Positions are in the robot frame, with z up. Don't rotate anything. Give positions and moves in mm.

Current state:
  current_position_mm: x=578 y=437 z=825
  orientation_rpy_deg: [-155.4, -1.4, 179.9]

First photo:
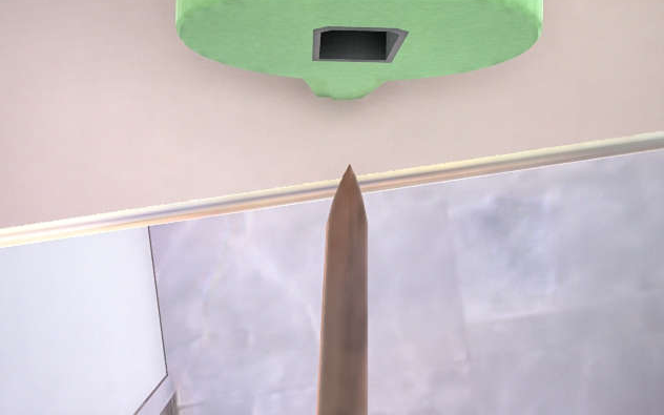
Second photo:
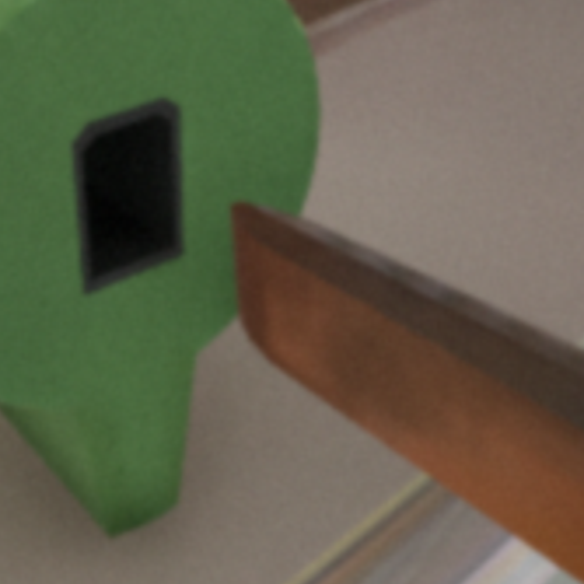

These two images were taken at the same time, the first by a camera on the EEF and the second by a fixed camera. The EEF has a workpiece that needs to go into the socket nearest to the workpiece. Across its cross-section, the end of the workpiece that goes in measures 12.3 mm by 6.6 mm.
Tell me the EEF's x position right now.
578

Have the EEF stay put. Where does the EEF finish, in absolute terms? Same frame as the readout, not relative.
x=578 y=437 z=825
